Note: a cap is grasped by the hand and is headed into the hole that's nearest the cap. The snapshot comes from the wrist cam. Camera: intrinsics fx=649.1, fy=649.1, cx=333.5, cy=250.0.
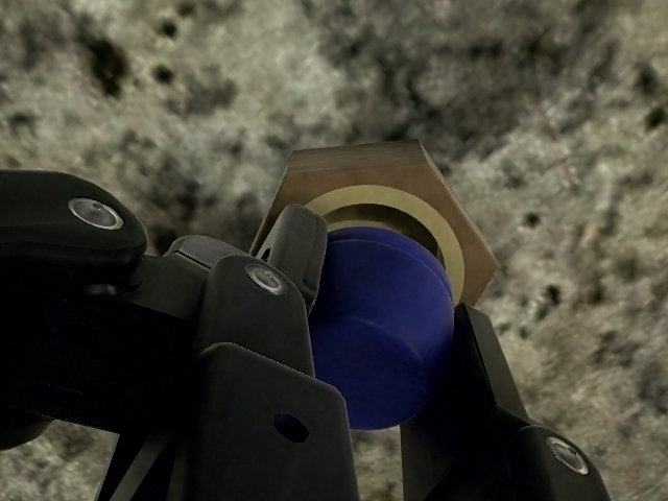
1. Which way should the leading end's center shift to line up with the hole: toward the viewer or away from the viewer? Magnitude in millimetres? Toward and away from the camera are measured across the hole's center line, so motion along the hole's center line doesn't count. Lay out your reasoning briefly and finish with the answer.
Leading end at (371, 289), hole at (365, 278)
Gap along the axis ≈ 12.7 mm
Pushed straight in, it lands at (369, 261)
Its miss has a component of 17.2 px toward the viewer
Scale that way ≈ 4.43 px/mm
Offset = 17.2 / 4.43 = 3.9 mm
Answer: away, 3.9 mm
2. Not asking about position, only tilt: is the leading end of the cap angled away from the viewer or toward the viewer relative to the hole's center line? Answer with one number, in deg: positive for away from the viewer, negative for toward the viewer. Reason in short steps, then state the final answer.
If it were straight, the cap would be seen about 27° from end-on
It's seen about 41° from end-on
Its back end leans 41 - 27 = 14° away from the viewer, so its leading end points toward the viewer
Answer: -14
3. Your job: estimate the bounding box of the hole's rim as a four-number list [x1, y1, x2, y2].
[286, 203, 445, 347]
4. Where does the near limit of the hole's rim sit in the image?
(361, 203)
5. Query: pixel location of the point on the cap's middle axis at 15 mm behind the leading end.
(356, 345)
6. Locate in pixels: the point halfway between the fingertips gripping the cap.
(361, 304)
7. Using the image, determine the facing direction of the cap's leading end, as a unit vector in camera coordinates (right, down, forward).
[0.22, -0.59, 0.78]
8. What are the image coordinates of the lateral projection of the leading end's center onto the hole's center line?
(367, 308)
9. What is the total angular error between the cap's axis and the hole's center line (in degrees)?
18 degrees
